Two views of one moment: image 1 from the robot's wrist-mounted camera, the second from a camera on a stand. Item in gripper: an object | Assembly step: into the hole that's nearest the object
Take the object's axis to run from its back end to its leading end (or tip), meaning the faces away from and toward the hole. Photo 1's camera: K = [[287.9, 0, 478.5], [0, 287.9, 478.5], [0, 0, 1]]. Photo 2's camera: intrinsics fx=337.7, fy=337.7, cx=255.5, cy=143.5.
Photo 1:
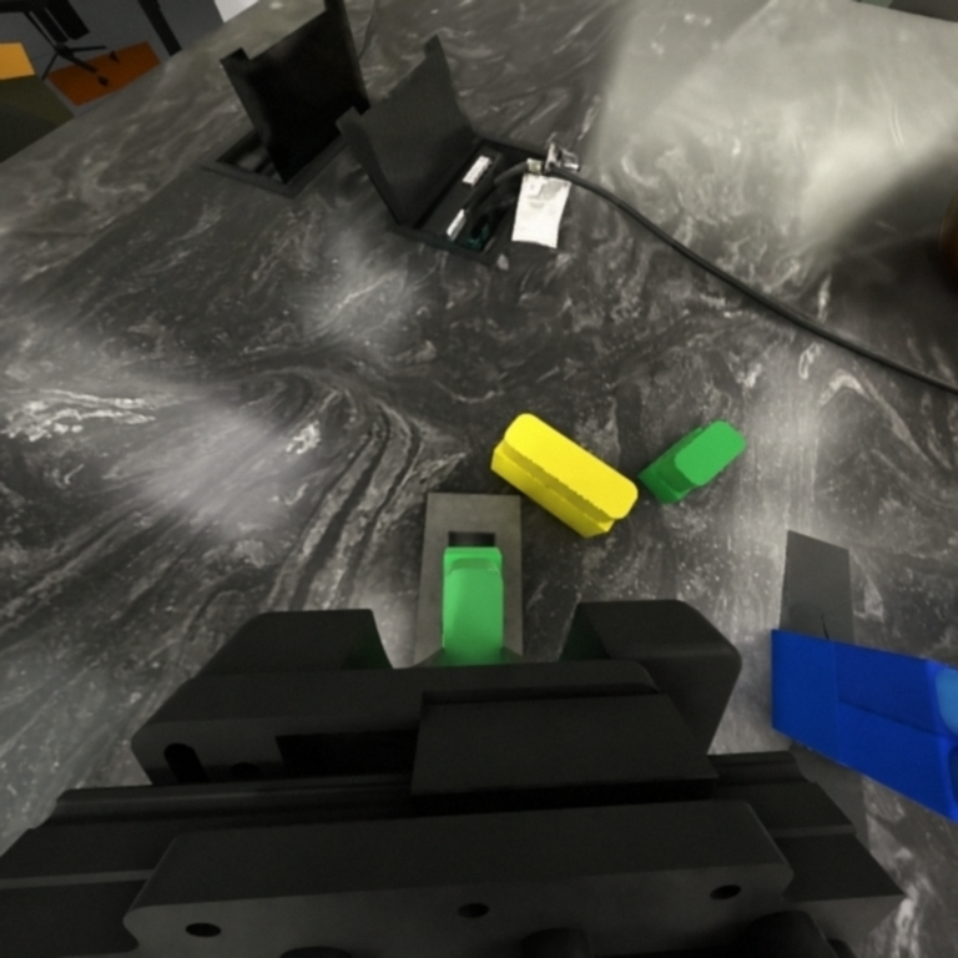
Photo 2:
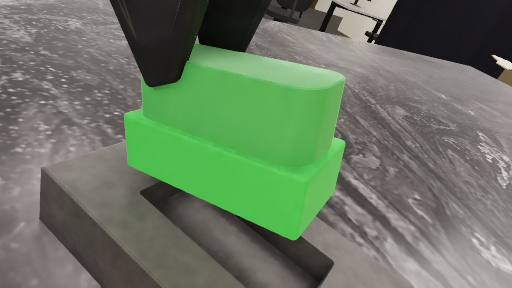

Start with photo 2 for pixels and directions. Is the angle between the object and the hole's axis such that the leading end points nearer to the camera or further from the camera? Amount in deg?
Nearer, 4 deg
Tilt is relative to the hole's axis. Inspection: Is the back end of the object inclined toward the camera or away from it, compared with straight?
The back end is inclined 4° away from the camera.
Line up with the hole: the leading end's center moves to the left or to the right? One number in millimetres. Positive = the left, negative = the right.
-9.8
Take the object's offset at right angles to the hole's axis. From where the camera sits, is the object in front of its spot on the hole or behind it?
behind
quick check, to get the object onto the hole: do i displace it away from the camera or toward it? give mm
toward the camera, 2.5 mm
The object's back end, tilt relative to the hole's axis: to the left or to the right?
Left
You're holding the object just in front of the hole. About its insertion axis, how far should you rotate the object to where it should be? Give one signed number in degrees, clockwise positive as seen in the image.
+2°
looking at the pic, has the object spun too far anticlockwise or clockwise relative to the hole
anticlockwise
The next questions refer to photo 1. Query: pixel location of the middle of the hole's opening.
(470,581)
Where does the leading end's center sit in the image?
(471,599)
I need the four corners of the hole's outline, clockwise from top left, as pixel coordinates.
(447,530), (496,532), (494,636), (441,635)
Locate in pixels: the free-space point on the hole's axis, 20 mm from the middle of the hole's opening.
(470,582)
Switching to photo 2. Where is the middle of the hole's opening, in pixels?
(238,228)
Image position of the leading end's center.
(229,177)
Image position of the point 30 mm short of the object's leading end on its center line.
(235,90)
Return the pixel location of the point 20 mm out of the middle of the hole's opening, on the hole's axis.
(258,185)
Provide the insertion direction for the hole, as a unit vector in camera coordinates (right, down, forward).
[-0.34, 0.80, 0.50]
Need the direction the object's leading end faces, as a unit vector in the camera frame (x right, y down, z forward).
[-0.10, 0.91, 0.41]
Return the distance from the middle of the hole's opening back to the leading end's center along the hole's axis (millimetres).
16.5 mm
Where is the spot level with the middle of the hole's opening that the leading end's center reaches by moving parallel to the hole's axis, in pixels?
(215,212)
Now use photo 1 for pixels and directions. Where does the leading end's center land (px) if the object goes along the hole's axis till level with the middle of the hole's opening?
(471,597)
